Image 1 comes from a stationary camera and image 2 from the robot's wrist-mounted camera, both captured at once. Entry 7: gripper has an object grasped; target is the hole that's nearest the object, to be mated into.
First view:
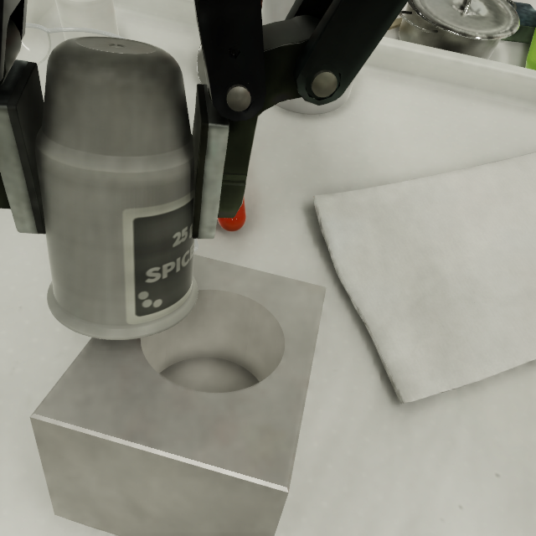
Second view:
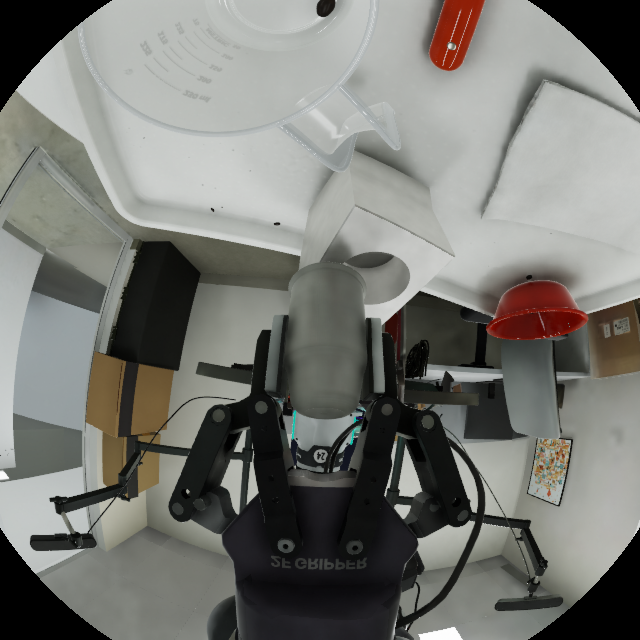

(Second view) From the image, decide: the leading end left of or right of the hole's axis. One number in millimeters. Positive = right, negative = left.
-27
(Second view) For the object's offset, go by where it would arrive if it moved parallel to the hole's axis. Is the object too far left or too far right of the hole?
left
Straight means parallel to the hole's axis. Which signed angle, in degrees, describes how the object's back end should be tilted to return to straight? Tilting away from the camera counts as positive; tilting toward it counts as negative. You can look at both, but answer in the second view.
+1.6°
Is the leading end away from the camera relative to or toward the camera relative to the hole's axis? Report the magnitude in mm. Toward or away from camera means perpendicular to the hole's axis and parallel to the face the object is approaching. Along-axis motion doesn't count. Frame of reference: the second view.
9 mm toward
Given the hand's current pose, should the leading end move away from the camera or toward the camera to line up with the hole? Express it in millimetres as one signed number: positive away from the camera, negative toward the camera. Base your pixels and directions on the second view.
+9
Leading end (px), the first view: (126, 294)
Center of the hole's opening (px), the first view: (214, 334)
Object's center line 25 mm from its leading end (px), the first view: (123, 225)
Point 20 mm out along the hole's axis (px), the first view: (219, 288)
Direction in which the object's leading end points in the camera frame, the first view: [-0.14, 0.82, 0.56]
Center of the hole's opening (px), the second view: (372, 281)
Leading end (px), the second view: (327, 289)
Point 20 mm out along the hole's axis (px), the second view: (375, 305)
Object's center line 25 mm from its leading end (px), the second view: (326, 324)
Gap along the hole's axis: 13 mm
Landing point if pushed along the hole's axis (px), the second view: (327, 272)
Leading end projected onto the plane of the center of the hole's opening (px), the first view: (127, 325)
